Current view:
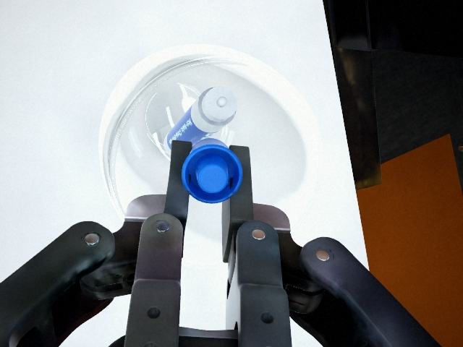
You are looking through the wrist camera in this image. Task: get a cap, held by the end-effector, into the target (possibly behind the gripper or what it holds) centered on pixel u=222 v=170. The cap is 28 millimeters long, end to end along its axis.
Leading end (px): [209, 159]
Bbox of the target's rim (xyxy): [116, 63, 319, 265]
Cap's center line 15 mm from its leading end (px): [211, 169]
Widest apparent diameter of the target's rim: 209 px
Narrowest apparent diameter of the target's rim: 196 px
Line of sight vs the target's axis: 21°
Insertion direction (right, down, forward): [-0.25, -0.27, 0.93]
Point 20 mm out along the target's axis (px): [236, 186]
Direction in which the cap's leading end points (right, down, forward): [-0.07, -0.23, 0.97]
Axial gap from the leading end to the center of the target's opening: 4 mm
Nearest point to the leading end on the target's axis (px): [224, 173]
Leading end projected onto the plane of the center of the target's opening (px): [207, 157]
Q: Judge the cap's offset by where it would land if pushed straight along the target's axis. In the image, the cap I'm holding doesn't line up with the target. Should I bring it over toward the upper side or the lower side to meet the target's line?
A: lower
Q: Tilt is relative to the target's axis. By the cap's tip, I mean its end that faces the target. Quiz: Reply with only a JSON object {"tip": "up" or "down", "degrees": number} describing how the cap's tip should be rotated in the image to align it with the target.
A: {"tip": "up", "degrees": 3}
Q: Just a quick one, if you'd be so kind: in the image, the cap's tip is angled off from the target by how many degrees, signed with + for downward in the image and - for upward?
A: +3°
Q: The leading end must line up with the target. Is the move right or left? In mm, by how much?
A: Right, 5 mm
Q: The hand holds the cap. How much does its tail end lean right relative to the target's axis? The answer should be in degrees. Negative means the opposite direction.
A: -10
